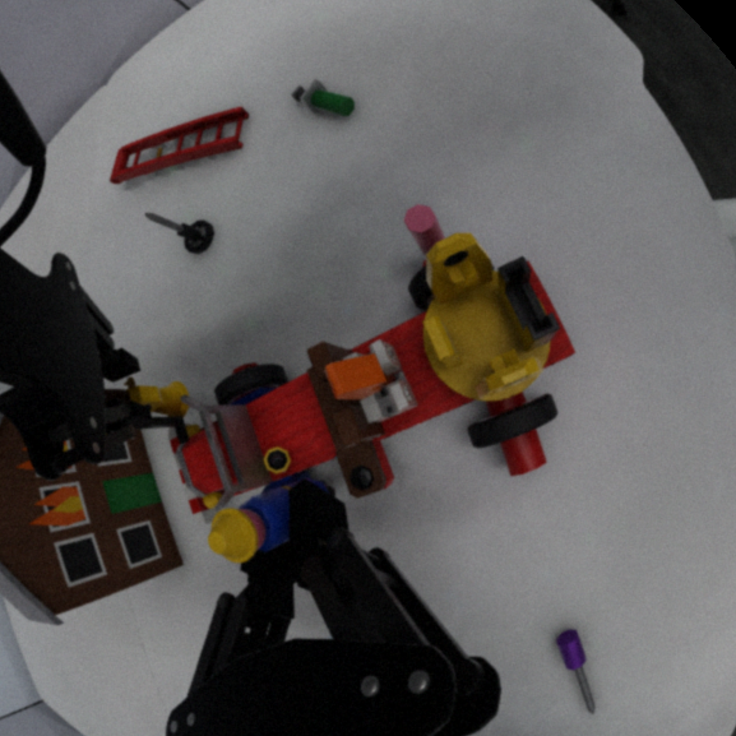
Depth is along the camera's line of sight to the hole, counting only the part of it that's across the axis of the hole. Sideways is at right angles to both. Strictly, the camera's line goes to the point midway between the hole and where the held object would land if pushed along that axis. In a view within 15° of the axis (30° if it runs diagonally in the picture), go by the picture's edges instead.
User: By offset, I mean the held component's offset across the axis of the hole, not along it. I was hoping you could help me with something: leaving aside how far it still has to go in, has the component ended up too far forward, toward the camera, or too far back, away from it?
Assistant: forward
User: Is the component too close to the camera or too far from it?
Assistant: Too close
